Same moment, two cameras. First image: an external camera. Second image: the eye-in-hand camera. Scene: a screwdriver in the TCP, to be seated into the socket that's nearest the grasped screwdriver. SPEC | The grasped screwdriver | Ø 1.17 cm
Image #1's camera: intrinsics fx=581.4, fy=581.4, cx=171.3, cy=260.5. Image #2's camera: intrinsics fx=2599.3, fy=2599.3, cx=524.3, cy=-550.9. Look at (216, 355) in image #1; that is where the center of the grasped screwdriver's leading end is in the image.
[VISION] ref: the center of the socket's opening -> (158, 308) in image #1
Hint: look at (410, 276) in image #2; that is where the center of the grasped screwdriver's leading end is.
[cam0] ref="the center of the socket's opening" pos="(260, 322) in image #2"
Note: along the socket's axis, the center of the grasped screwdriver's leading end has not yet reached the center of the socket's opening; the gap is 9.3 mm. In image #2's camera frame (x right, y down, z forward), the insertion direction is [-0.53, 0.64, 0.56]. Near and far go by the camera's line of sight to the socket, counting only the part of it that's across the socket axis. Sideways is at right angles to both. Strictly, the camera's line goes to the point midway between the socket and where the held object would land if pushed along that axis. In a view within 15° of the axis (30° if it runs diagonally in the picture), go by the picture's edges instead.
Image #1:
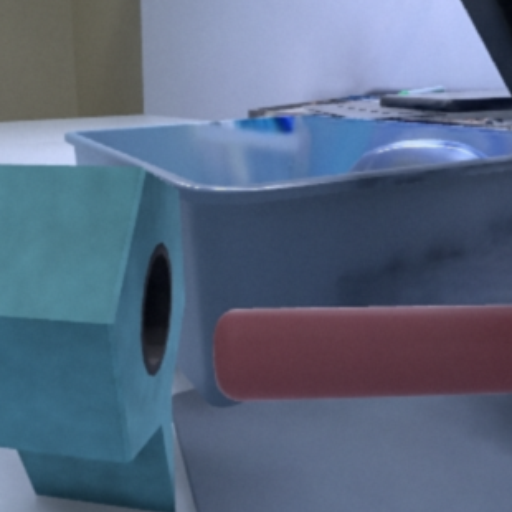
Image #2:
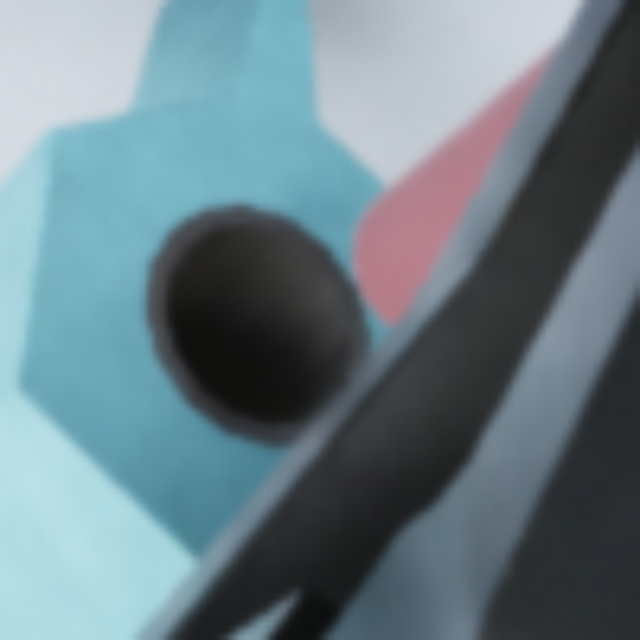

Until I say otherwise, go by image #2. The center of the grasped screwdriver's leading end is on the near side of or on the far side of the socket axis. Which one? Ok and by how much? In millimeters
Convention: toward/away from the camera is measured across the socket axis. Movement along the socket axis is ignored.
6 mm to the far side

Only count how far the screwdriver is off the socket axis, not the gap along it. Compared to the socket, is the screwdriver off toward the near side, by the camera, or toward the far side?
Toward the far side, 6 mm.

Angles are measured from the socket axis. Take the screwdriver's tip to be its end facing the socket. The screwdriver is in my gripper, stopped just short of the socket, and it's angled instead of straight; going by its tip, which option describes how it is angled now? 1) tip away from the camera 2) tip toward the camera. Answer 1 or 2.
1

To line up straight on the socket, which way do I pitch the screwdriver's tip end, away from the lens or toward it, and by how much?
Toward the lens, 6°
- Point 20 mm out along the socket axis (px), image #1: (301, 318)
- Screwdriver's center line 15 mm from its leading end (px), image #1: (335, 353)
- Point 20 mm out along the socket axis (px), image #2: (393, 195)
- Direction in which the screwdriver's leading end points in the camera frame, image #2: [-0.48, 0.60, 0.64]
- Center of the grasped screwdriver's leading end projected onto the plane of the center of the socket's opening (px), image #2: (348, 332)
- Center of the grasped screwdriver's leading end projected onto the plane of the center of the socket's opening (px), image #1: (146, 349)
